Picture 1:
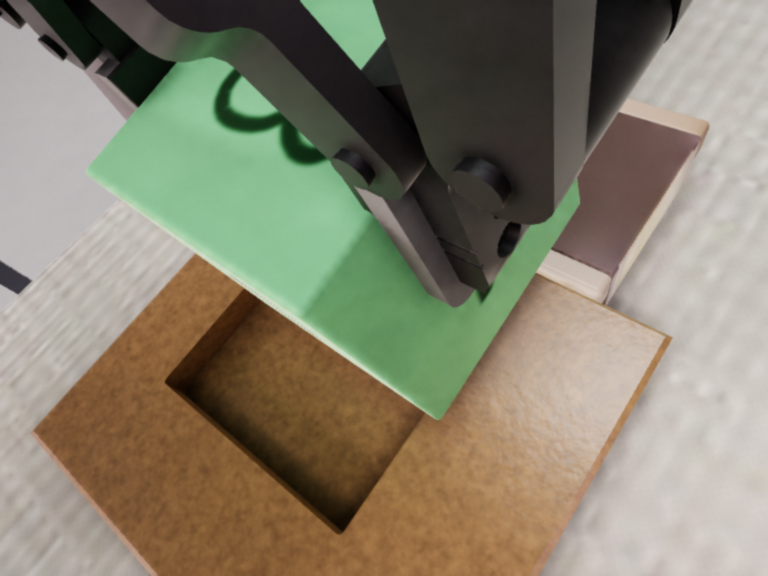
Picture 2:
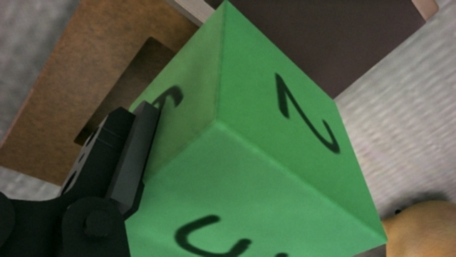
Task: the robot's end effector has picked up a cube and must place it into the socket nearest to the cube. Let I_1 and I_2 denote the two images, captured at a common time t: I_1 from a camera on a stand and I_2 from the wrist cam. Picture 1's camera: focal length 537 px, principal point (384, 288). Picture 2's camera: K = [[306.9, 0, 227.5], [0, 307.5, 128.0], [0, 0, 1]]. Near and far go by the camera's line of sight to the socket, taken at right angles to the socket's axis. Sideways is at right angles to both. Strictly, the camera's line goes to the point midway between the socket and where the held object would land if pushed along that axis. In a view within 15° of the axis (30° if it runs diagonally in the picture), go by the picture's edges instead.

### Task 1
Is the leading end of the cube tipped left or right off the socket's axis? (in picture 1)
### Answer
right
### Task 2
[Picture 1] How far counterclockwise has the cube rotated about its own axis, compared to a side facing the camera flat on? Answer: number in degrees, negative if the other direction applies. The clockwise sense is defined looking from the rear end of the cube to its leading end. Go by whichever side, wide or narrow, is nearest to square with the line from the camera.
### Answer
24
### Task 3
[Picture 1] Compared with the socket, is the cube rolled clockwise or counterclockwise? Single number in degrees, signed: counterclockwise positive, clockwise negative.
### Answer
-1
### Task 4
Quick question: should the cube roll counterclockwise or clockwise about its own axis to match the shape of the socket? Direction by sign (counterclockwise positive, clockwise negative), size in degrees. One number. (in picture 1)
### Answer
1
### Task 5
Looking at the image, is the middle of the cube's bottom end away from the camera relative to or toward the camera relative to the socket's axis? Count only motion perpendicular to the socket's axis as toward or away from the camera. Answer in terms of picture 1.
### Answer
away
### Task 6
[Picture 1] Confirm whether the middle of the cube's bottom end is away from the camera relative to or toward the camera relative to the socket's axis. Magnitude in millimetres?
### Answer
away, 6.5 mm
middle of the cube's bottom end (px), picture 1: (410, 257)
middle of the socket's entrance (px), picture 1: (323, 346)
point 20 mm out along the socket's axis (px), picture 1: (297, 315)
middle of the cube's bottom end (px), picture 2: (231, 103)
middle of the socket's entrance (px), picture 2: (172, 129)
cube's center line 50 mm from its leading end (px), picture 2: (228, 196)
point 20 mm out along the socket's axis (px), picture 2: (172, 157)
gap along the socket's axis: 8.0 mm
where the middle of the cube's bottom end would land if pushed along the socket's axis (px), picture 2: (229, 93)
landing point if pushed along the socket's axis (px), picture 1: (415, 271)
